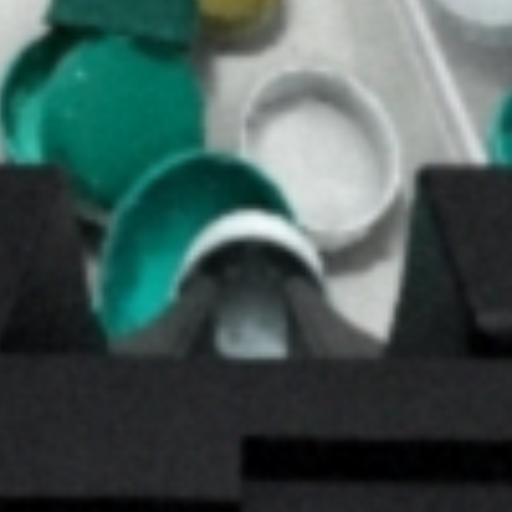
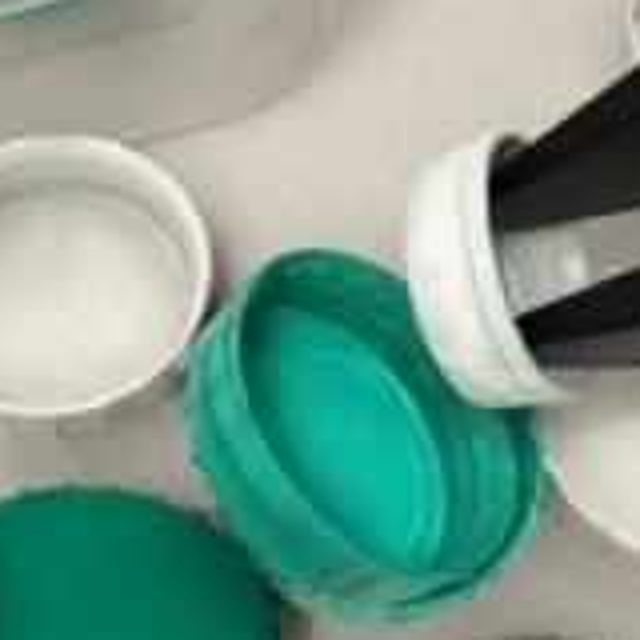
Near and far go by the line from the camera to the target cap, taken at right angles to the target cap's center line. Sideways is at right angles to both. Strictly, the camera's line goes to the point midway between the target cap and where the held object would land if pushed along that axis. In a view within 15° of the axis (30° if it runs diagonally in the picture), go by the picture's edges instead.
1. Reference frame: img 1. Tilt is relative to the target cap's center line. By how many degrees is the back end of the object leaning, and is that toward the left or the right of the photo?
15°, toward the left.

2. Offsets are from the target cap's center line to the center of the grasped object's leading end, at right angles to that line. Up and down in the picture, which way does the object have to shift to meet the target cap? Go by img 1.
Down

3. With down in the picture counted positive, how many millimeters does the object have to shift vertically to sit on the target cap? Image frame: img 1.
2.4 mm

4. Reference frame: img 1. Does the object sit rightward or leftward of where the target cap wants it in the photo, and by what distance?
Rightward, 5.7 mm

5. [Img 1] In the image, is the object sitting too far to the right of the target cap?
Yes

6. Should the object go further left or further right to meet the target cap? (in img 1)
left

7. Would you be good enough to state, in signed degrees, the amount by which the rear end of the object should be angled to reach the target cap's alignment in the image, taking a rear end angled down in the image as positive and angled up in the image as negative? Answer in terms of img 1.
-15°

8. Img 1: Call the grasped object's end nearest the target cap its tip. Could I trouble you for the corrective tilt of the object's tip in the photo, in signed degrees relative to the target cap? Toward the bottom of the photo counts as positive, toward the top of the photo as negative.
+15°
